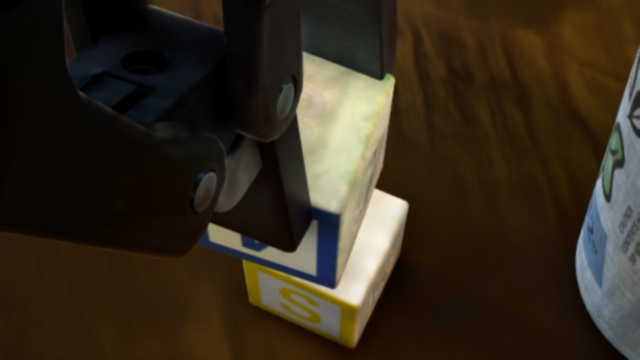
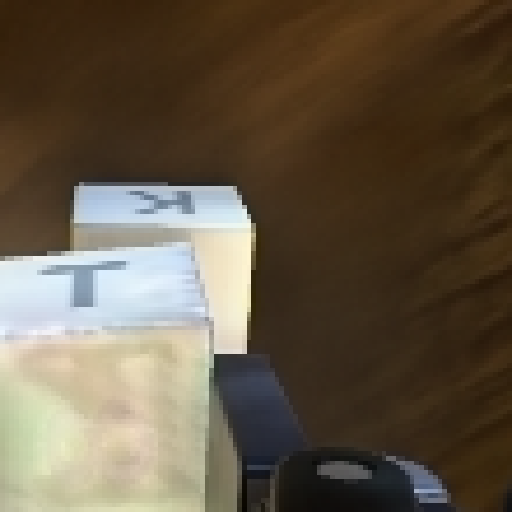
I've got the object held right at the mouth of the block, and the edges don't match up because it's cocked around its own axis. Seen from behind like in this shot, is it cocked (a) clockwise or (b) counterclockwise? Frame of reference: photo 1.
b
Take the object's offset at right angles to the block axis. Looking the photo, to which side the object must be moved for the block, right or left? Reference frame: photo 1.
Right
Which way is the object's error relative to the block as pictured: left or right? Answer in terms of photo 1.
Left
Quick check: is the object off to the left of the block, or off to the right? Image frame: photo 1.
It's off to the left.
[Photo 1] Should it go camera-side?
No.
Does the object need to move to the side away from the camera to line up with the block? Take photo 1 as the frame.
Yes
